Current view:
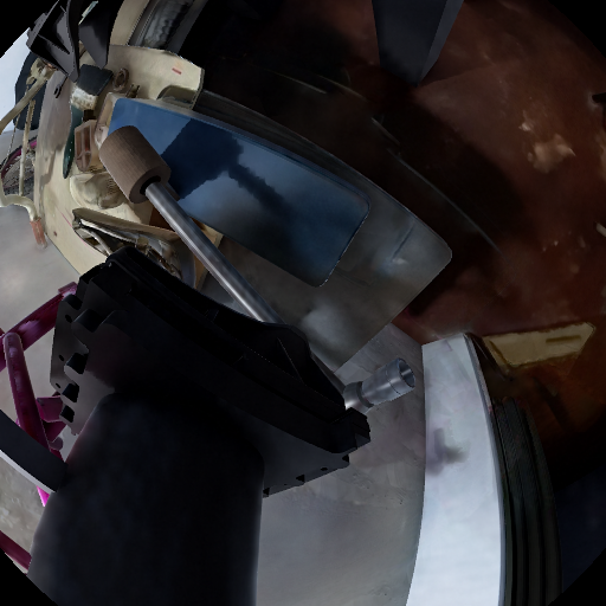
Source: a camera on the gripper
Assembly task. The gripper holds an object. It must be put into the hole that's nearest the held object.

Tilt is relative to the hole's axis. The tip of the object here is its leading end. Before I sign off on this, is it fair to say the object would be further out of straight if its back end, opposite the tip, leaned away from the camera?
No
